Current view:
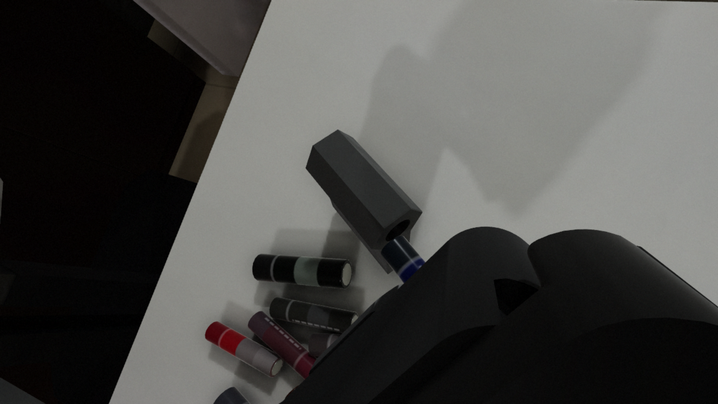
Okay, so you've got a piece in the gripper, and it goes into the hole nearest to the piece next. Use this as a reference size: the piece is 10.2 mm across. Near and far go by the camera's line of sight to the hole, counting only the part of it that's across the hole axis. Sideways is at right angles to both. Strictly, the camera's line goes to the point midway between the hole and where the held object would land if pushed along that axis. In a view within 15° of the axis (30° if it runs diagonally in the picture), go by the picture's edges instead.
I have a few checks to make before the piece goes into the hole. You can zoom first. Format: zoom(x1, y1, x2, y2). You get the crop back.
zoom(340, 180, 440, 280)
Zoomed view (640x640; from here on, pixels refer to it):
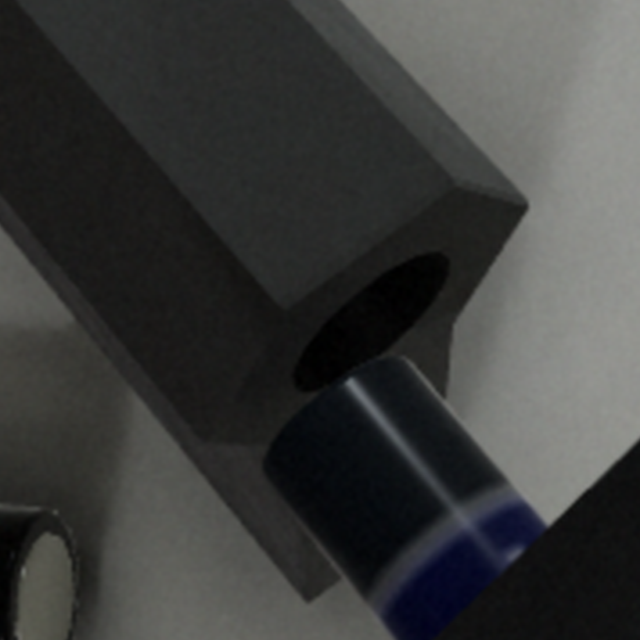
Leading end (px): (321, 401)
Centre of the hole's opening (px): (371, 323)
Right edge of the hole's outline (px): (448, 256)
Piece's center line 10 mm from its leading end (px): (435, 539)
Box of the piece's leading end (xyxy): [247, 338, 394, 462]
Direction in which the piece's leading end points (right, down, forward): [-0.58, -0.70, 0.42]
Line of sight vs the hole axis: 72.0 degrees
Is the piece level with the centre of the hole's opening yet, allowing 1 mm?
No
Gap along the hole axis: 3 mm
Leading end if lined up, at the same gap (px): (406, 362)
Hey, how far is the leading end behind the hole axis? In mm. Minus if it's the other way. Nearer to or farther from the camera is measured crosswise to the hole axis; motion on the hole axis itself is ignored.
-5
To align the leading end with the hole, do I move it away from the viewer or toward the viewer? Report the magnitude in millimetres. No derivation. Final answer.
Away, 5 mm
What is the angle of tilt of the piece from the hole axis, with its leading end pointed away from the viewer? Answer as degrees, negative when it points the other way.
-0.2
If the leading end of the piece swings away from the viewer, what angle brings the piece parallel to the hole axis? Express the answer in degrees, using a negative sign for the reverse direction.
0.2
